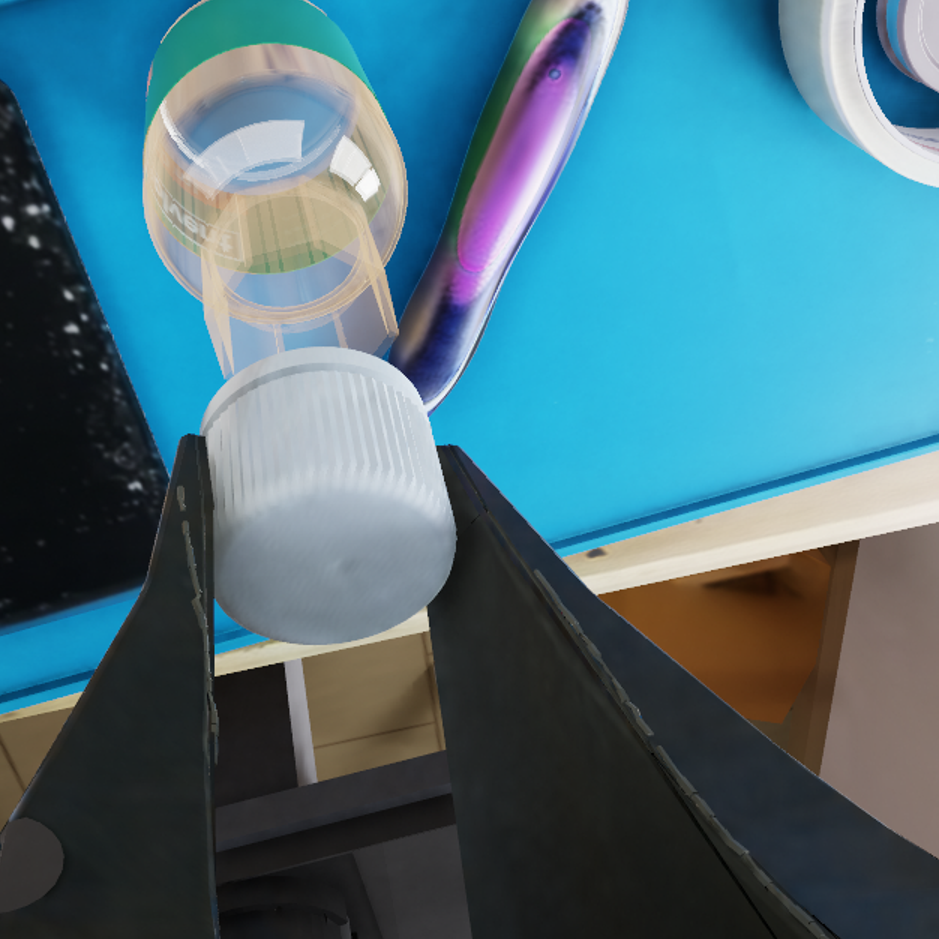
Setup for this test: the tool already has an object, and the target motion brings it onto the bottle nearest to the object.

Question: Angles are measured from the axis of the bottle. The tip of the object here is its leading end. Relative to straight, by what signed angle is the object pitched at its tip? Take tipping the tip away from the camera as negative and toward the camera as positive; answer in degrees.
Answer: +4.9°
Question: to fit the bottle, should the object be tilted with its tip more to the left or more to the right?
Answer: left
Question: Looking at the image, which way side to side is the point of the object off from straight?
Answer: Right
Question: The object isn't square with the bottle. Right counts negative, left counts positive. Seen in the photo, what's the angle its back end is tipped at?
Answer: 1.9°
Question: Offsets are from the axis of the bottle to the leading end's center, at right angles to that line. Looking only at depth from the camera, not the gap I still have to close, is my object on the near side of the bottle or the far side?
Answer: It's on the far side.
